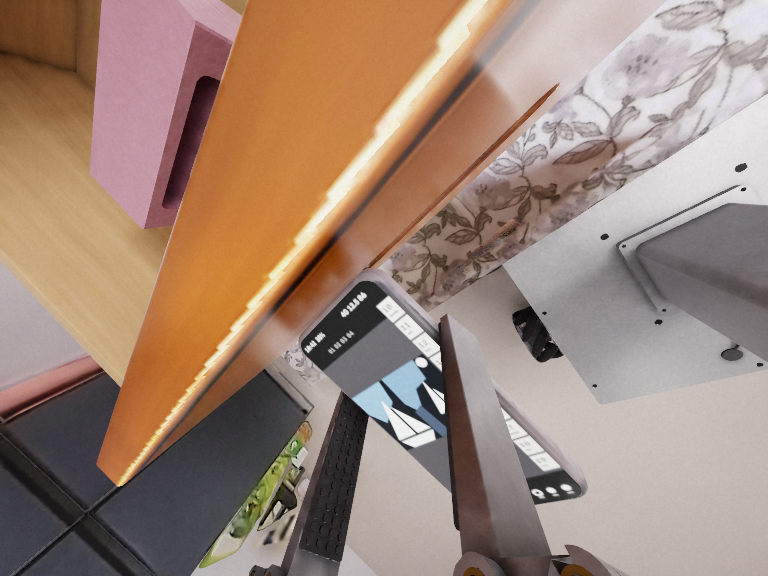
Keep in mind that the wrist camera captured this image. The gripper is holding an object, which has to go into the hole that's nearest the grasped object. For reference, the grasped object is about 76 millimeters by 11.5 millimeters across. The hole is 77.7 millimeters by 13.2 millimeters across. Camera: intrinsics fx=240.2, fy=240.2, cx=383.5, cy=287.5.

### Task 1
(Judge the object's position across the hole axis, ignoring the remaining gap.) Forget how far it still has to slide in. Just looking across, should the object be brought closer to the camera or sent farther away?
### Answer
closer
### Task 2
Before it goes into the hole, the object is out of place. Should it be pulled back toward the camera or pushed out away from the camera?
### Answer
Pulled back
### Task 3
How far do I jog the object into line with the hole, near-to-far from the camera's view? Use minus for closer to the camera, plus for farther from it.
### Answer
-2.4 mm
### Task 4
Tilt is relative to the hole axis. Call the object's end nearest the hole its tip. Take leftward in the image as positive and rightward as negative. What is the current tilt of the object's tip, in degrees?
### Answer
3.6°
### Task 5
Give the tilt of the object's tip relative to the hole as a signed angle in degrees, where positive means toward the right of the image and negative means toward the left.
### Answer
-3.6°
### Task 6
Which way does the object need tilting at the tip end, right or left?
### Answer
Right
